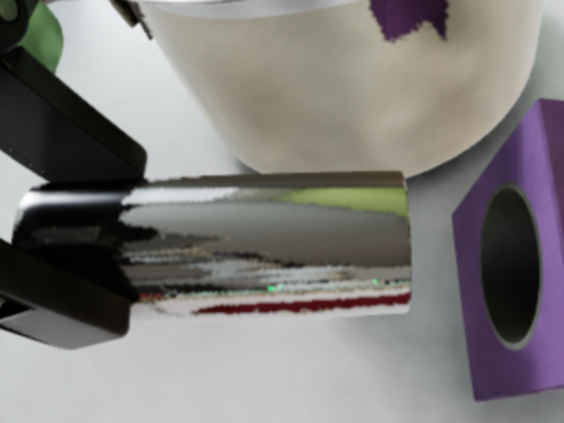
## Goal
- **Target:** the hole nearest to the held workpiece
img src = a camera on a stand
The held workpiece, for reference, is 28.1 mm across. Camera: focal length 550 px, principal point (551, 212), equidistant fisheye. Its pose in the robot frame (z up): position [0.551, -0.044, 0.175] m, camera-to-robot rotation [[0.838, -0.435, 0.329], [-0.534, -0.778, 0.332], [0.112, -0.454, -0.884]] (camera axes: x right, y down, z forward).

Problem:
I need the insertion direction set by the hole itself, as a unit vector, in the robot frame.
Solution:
[0.90, -0.33, -0.29]

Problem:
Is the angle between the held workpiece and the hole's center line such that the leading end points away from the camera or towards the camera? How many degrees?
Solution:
5° towards

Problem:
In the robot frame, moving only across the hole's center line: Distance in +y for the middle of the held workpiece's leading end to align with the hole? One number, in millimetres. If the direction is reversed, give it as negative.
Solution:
-5.8

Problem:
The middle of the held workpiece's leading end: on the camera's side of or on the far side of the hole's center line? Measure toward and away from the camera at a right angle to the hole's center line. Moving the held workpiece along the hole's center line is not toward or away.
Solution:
Far side

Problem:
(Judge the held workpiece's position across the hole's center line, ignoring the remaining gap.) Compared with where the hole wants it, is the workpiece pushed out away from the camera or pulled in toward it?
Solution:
Pushed out

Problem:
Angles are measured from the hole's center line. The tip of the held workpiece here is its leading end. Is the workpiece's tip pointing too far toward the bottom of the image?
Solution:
No

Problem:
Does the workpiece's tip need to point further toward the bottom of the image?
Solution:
Yes

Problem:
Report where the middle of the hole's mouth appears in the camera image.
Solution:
(506, 265)

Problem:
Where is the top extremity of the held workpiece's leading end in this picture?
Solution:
(400, 171)

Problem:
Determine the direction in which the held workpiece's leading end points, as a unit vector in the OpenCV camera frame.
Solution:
[0.93, -0.03, 0.37]

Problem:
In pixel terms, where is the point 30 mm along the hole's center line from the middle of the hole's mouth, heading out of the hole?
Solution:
(359, 270)

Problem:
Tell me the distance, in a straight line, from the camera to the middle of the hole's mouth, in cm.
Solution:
11.3 cm

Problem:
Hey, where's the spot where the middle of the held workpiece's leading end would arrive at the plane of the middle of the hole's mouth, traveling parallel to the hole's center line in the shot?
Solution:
(500, 240)
